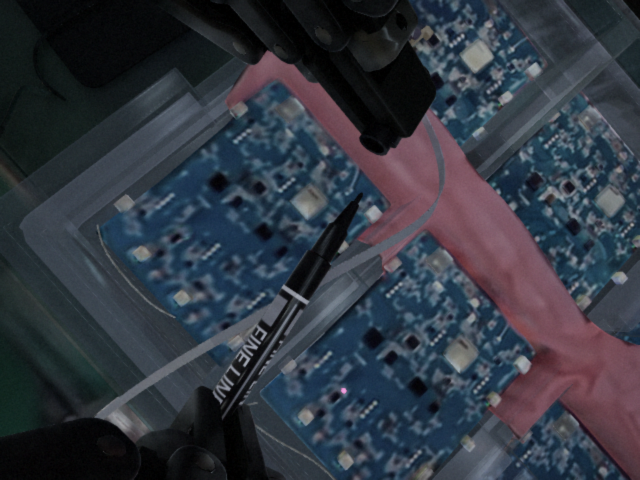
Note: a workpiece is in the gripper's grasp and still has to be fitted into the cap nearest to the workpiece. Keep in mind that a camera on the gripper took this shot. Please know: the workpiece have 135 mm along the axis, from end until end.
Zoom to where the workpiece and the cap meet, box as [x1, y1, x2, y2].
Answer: [300, 110, 450, 260]
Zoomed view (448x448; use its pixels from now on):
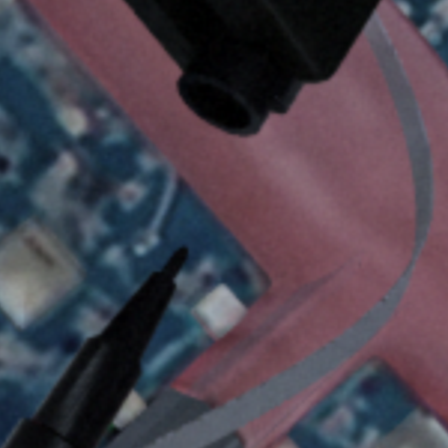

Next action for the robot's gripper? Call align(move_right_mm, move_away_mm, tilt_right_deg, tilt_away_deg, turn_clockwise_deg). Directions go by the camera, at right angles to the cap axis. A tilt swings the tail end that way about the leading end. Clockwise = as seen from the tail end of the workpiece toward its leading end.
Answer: align(-5.7, -1.9, 1, -1, 0)

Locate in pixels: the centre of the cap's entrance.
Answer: (218, 105)

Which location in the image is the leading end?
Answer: (185, 247)

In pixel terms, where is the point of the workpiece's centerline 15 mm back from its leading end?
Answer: (114, 356)

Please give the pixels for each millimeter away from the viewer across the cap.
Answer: 3.9

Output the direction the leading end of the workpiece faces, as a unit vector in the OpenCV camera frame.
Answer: [0.55, -0.82, 0.14]

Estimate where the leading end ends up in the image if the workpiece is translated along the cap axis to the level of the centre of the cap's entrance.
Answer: (256, 138)

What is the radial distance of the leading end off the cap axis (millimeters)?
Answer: 6
